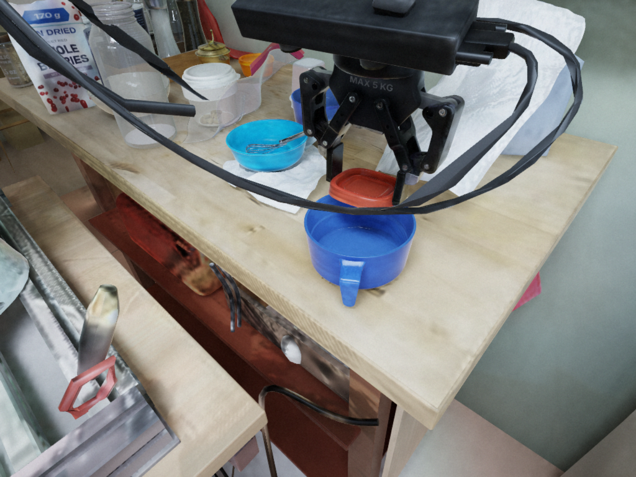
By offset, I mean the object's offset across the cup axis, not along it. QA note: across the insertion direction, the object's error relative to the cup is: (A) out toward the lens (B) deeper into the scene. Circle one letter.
B

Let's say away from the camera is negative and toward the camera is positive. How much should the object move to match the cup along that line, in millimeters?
+32.1 mm

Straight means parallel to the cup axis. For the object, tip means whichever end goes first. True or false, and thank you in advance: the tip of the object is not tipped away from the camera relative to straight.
True

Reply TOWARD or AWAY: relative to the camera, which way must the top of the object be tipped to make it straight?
TOWARD

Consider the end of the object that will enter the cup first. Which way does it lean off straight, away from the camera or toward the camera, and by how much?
Toward the camera, 7°

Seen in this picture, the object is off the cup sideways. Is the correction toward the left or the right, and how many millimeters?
Toward the left, 5.6 mm

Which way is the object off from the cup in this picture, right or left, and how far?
Right, 5.6 mm

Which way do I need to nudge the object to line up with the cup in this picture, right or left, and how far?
Left, 5.6 mm

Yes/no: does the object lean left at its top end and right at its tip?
no

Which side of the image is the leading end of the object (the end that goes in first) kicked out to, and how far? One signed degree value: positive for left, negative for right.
5°

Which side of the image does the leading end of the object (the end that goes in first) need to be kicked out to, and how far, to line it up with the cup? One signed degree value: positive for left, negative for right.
-5°
